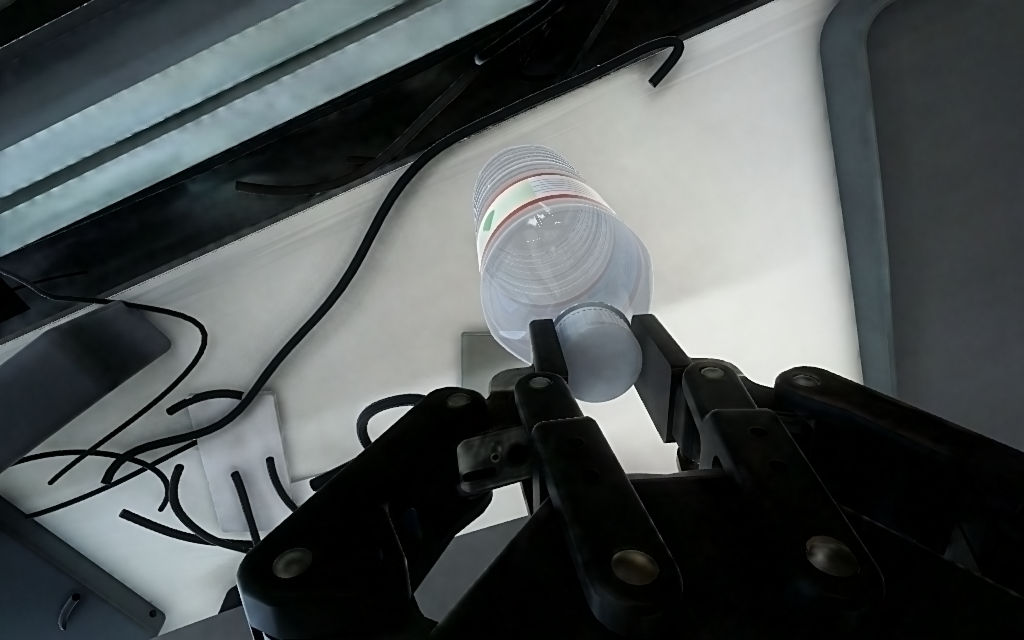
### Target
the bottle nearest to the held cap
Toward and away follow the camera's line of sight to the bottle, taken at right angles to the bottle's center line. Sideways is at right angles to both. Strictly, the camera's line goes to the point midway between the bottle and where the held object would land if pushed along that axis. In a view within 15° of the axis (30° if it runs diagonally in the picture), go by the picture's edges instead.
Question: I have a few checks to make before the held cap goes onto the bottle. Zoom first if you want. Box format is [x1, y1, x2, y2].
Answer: [530, 270, 660, 400]
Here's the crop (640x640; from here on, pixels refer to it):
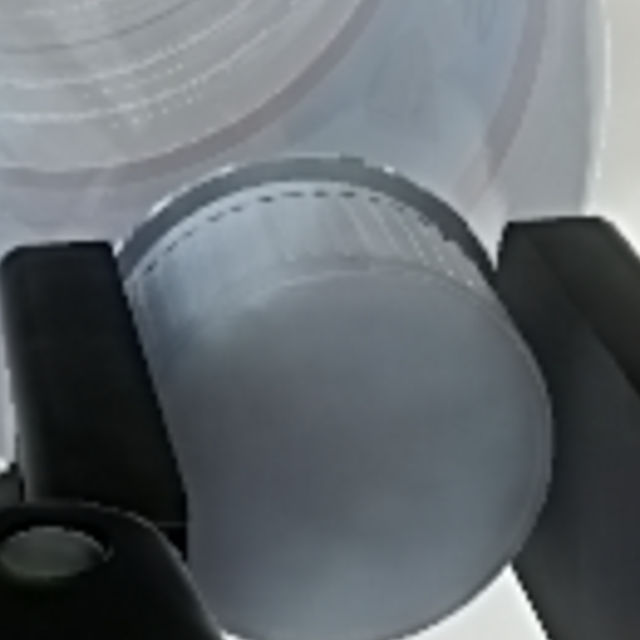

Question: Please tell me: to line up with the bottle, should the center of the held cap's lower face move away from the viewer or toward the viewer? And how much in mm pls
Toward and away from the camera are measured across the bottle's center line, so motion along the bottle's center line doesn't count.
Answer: Away, 1.7 mm

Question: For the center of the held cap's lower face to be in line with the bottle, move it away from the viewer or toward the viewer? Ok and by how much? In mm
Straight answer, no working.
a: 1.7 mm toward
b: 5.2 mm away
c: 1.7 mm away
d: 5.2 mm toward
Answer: c

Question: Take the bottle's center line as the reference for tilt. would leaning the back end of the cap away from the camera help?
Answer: yes

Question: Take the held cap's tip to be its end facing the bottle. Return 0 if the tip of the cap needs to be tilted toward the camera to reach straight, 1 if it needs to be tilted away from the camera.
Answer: 0

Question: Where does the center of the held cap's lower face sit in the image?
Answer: (291, 355)

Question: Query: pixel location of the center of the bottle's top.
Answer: (274, 312)

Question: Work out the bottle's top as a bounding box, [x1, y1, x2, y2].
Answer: [99, 149, 450, 465]

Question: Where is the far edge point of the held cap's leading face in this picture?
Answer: (368, 530)

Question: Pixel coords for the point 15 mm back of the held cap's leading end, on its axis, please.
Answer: (335, 457)

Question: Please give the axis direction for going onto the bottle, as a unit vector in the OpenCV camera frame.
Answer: [-0.09, -0.44, 0.89]

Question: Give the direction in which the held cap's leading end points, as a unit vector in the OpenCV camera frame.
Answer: [-0.04, -0.36, 0.93]

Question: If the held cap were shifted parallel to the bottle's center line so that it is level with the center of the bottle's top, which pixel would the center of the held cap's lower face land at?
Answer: (263, 293)

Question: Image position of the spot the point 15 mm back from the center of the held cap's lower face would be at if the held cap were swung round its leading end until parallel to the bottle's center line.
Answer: (345, 478)

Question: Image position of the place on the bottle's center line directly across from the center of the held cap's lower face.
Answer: (302, 374)

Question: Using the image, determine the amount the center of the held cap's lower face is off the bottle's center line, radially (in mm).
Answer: 1.7 mm
